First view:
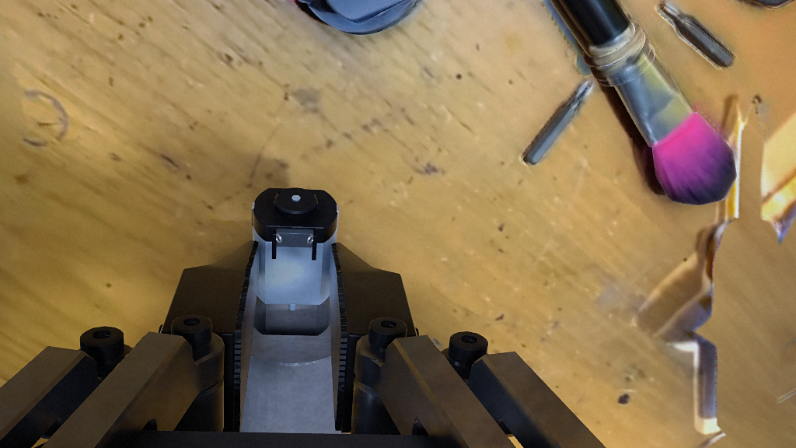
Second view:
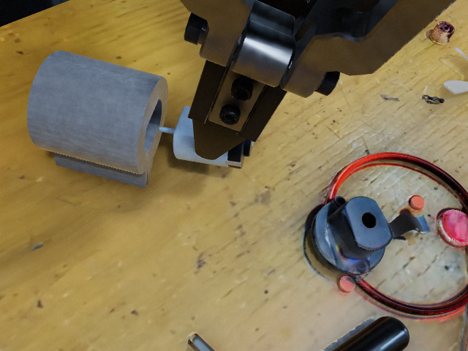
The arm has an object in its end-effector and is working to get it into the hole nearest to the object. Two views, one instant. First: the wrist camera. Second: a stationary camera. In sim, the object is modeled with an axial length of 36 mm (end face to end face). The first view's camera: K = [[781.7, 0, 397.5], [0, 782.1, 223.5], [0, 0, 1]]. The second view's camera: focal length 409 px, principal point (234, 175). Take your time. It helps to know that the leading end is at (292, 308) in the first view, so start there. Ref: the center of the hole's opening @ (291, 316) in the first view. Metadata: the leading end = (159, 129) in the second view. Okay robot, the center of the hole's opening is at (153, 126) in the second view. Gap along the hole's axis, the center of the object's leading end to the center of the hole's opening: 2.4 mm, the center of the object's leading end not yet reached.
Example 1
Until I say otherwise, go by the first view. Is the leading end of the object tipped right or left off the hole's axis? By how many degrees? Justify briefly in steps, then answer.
Leading end at (292, 308)
30 mm back along its center line: (295, 218)
If it were straight, that would be at (296, 208)
The difference has a component of 0.8 px left
At about 4.21 px/mm, that's 0.8 / 4.21 = 0.2 mm
Its back end leans asin(0.2 / 30) = 0° that way
Answer: 0 deg

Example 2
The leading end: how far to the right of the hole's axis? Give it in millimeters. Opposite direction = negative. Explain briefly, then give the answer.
Leading end at (292, 308), hole at (291, 316)
Gap along the axis ≈ 2.4 mm
Pushed straight in, it lands at (292, 315)
Its miss has a component of 1.0 px right
Scale that way ≈ 3.84 px/mm
Offset = 1.0 / 3.84 = 0.3 mm
Answer: 0.3

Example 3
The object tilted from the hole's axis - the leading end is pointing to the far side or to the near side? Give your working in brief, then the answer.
Leading end at (292, 308)
30 mm back along its center line: (295, 218)
If it were straight, that would be at (296, 208)
The difference has a component of 9.2 px to the near side
At about 2.05 px/mm, that's 9.2 / 2.05 = 4.5 mm
Its back end leans asin(4.5 / 30) = 9° that way, so its leading end points to the far side
Answer: far side
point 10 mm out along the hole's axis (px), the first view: (292, 285)
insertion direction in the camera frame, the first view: [-0.10, 0.86, 0.49]
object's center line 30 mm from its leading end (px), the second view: (236, 141)
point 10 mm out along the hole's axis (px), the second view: (178, 133)
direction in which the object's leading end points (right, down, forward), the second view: [-0.98, -0.17, 0.13]
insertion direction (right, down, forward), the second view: [-0.97, -0.25, 0.00]
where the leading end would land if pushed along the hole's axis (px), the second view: (153, 127)
